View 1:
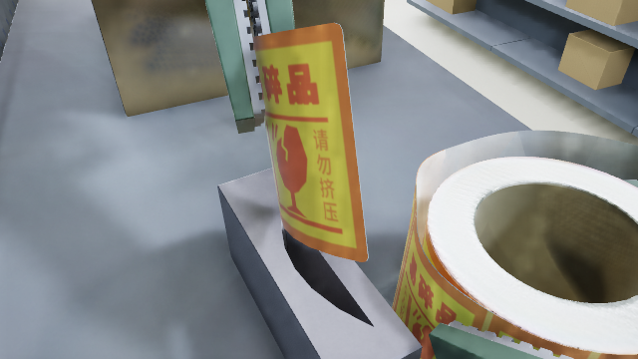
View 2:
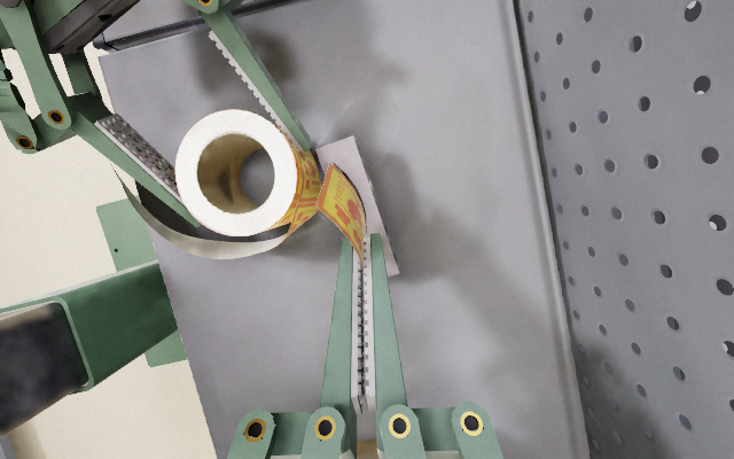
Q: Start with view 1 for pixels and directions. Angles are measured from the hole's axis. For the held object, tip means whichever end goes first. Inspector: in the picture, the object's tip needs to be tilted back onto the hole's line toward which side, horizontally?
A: Left

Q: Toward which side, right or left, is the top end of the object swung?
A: left

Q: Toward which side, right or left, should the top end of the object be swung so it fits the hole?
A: right

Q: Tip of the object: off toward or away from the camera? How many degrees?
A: Toward, 22°

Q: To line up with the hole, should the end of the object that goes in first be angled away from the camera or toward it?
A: away
